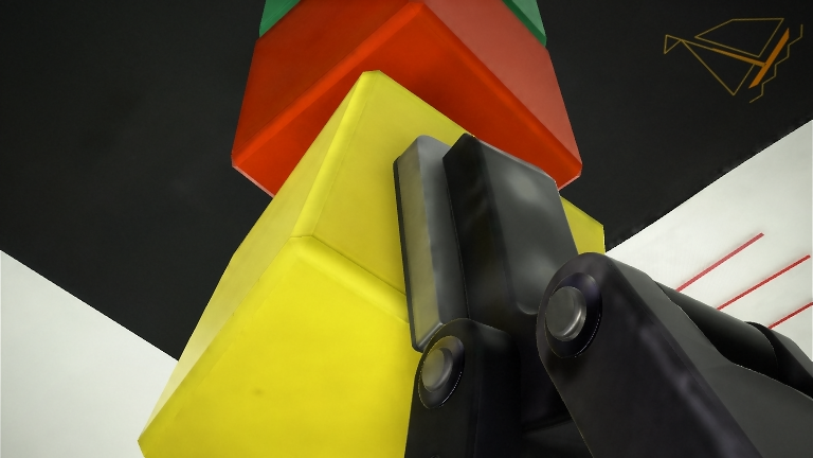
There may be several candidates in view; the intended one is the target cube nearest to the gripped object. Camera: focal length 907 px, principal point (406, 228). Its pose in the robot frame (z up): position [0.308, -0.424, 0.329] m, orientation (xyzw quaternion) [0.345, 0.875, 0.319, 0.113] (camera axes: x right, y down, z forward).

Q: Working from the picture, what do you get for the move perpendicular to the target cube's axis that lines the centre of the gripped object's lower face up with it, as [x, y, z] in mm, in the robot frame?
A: [-1.4, -1.8, 0.0]
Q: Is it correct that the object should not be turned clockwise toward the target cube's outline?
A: No
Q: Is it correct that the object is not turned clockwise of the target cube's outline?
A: Yes
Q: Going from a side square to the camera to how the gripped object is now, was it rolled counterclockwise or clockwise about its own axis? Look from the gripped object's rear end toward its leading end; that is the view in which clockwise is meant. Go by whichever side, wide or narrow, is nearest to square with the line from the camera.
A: clockwise
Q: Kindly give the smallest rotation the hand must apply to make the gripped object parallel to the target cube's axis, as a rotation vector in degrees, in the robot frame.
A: [-10, -4, 0]
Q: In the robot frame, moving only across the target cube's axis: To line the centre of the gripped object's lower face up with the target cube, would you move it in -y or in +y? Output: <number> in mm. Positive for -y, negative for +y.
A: 2
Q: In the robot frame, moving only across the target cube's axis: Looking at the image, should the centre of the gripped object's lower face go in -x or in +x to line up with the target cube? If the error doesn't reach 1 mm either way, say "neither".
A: -x
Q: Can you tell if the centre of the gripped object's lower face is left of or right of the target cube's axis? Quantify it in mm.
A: 0 mm
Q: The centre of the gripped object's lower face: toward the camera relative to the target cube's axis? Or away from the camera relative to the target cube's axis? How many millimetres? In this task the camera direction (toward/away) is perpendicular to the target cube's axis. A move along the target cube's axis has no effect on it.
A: 2 mm away
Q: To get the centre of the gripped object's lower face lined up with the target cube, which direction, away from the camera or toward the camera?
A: toward
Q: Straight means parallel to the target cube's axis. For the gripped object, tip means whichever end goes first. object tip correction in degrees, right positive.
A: -9
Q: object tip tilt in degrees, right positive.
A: 9
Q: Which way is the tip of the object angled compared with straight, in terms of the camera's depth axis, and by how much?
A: Away from the camera, 5°
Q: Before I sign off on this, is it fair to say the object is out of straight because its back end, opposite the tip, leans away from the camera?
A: No
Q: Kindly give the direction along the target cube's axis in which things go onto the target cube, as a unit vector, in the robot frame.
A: [0.00, 0.00, -1.00]
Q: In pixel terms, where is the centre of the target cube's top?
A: (408, 171)
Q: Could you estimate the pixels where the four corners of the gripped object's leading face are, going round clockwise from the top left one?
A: (371, 61), (609, 223), (444, 382), (233, 256)
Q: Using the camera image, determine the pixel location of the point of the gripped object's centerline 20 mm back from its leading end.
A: (395, 311)
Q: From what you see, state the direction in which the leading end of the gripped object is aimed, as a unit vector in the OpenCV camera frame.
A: [0.14, -0.56, 0.82]
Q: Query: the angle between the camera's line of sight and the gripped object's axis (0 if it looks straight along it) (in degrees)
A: 36
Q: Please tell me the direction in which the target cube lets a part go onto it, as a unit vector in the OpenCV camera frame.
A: [-0.02, -0.64, 0.77]
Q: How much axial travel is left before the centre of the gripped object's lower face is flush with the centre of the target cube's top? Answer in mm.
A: 18 mm
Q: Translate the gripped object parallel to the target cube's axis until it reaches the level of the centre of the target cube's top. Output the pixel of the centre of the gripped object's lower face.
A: (410, 181)
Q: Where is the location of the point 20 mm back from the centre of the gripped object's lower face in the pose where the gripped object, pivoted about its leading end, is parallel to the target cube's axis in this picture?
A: (415, 320)
